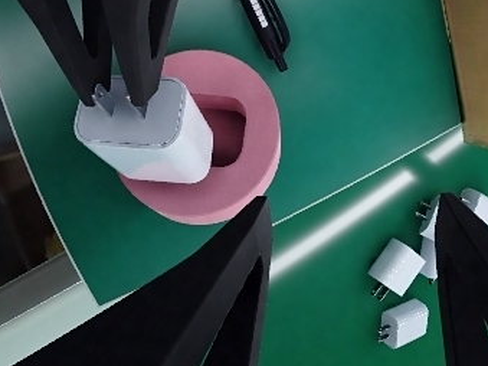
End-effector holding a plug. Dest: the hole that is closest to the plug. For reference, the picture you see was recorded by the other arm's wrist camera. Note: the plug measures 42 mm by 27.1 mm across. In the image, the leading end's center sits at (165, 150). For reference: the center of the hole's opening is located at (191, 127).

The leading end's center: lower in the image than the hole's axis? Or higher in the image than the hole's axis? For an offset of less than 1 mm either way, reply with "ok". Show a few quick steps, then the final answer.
Leading end at (165, 150), hole at (191, 127)
Gap along the axis ≈ 3.5 mm
Pushed straight in, it lands at (167, 153)
Its miss has a component of 27.6 px toward the bottom of the picture
Scale that way ≈ 2.22 px/mm
Offset = 27.6 / 2.22 = 12.4 mm
Final answer: Lower

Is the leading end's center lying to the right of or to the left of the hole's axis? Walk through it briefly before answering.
Leading end at (165, 150), hole at (191, 127)
Gap along the axis ≈ 3.5 mm
Pushed straight in, it lands at (167, 153)
Its miss has a component of 20.4 px to the left
Scale that way ≈ 2.2 px/mm
Offset = 20.4 / 2.2 = 9.3 mm
Final answer: Left

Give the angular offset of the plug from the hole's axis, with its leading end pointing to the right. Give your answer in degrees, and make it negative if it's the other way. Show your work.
Leading end at (165, 150)
50 mm back along its center line: (120, 100)
If it were straight, that would be at (129, 104)
The difference has a component of 9.8 px to the left
At about 2.74 px/mm, that's 9.8 / 2.74 = 3.6 mm
Its rear end leans asin(3.6 / 50) = 4° that way, so its leading end points to the right
Final answer: 4

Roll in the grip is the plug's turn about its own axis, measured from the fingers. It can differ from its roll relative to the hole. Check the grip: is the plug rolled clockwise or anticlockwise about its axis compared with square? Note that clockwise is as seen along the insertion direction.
Anticlockwise

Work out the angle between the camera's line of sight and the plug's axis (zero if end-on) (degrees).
27

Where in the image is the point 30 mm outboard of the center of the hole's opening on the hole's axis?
(176, 100)
